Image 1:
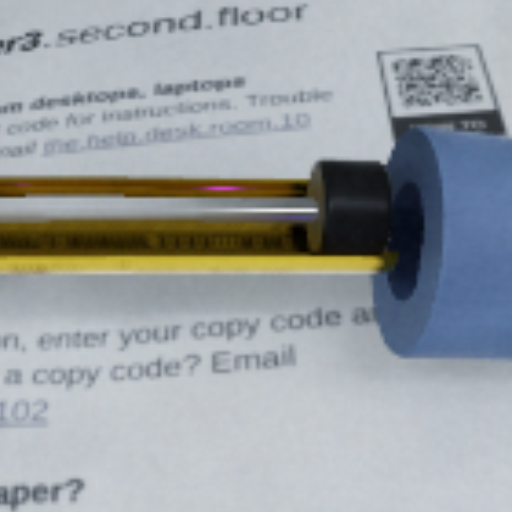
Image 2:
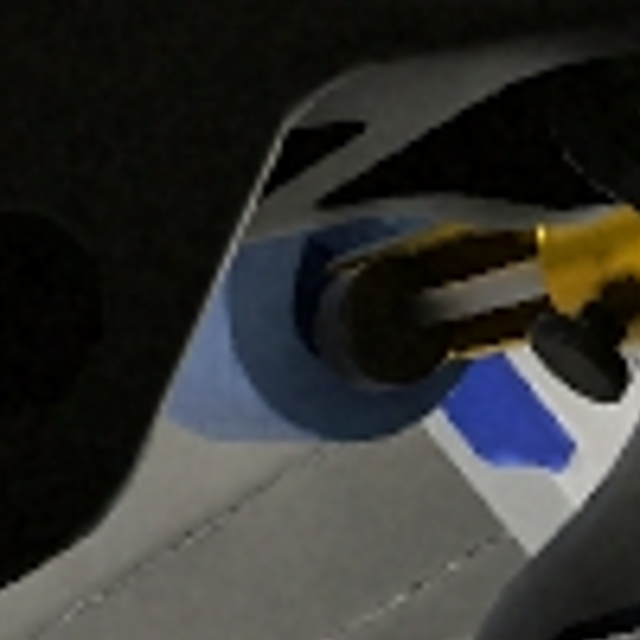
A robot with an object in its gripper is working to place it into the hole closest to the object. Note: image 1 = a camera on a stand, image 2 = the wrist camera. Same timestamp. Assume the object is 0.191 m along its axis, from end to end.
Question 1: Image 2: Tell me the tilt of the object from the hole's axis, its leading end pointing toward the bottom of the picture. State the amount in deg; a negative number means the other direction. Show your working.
Leading end at (374, 319)
50 mm back along its center line: (542, 271)
If it were straight, that would be at (536, 298)
The difference has a component of 25.4 px toward the top of the picture
At about 9.78 px/mm, that's 25.4 / 9.78 = 2.6 mm
Its rear end leans asin(2.6 / 50) = 3° that way, so its leading end points toward the bottom of the picture
Final answer: 3
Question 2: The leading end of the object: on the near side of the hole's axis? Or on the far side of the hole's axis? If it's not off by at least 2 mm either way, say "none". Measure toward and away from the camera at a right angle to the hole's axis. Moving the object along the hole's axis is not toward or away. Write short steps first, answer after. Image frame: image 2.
Image 2: leading end at (374, 319), hole at (361, 291)
Image 1: leading end at (386, 217), hole at (403, 241)
Let g be the gap along the axis, d the offset away from image 2's camera, and s the offset downward in image 2
s ≈ 3.6 mm
In image 2 it looks 1.2 mm out along the axis: 0.34 g + 0.94 d - 0.02 s = 1.2
In image 1 it looks 2.8 mm out along the axis: 0.95 g + 0.31 d + 0.04 s = 2.8
Solving: g = 2.7 mm, d = 0.4 mm
Final answer: none
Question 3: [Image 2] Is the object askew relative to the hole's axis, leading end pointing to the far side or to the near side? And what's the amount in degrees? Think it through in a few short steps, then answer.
If it were straight, the object would be seen about 20° from end-on
It's seen about 22° from end-on
Its rear end leans 22 - 20 = 2° to the far side, so its leading end points to the near side
Final answer: 2 degrees to the near side
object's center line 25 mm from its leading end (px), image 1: (225, 215)
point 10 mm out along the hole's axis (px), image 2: (388, 286)
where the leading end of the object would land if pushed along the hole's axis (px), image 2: (367, 320)
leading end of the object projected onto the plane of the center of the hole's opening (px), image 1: (403, 218)
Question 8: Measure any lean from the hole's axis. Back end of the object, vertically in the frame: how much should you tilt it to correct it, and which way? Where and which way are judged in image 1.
3°, up
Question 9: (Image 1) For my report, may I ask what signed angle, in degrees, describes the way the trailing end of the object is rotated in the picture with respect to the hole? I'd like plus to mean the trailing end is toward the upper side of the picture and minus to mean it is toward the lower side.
-3°
